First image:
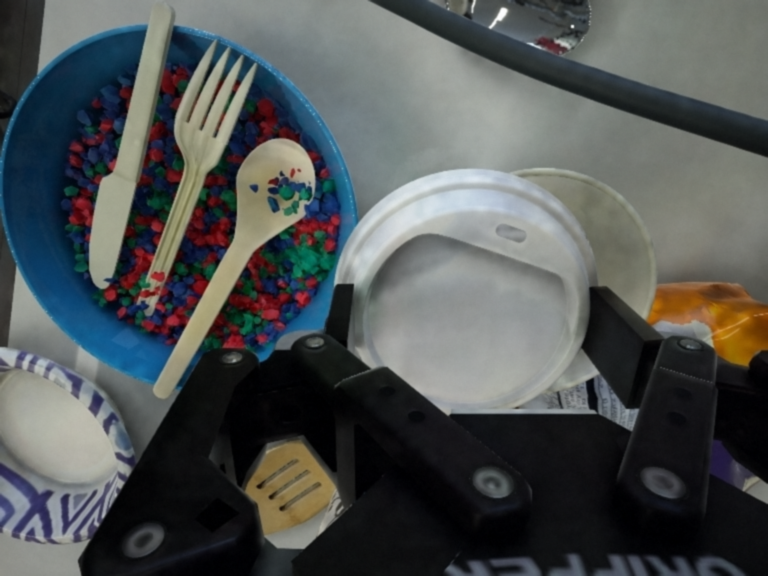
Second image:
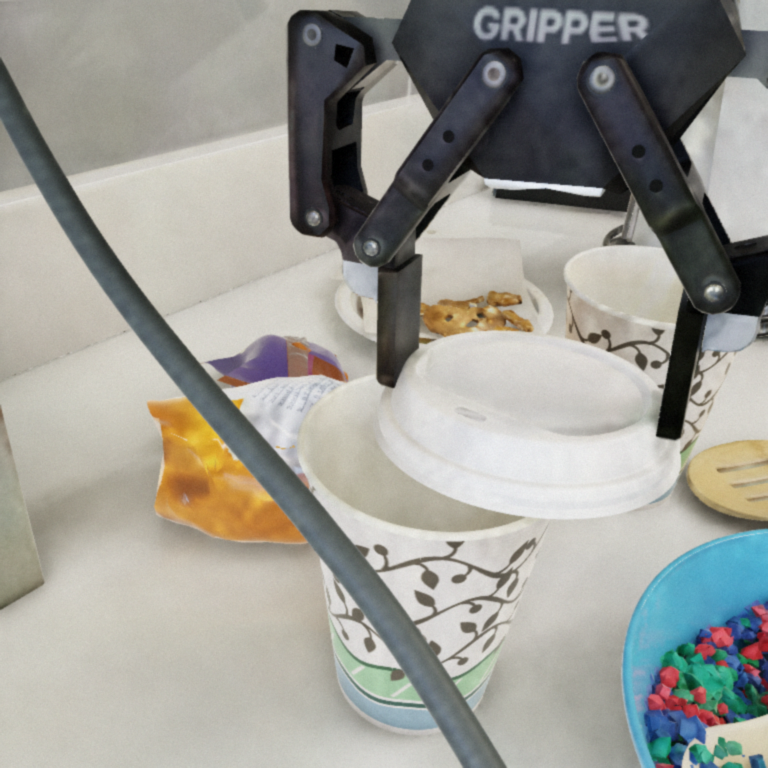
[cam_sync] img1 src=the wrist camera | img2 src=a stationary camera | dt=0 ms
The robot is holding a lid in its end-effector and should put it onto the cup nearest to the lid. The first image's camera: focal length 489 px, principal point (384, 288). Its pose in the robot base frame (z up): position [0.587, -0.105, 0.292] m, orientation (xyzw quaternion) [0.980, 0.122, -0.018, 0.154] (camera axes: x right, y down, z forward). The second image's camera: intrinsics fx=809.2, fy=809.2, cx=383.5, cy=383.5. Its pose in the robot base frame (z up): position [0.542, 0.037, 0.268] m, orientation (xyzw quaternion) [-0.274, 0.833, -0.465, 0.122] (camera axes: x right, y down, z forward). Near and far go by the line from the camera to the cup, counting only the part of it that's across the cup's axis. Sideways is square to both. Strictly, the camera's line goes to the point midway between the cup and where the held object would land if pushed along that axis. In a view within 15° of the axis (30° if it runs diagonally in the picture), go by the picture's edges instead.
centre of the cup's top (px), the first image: (533, 290)
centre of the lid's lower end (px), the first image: (463, 300)
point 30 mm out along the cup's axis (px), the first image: (554, 319)
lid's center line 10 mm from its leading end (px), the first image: (466, 312)
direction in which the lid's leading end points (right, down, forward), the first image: [0.04, -0.40, 0.92]
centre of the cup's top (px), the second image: (435, 440)
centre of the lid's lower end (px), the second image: (523, 429)
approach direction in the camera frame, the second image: [-0.05, 0.84, 0.54]
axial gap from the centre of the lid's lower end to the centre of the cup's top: 12 mm
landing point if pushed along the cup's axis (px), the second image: (518, 461)
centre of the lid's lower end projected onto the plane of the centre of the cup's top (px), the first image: (460, 290)
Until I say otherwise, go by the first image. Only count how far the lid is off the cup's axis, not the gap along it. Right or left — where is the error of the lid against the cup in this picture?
Left
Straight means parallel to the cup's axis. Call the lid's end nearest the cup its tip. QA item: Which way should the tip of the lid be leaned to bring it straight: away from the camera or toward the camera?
The tip should be leaned 6° away from the camera.
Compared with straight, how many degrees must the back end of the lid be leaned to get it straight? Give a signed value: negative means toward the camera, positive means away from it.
-6°
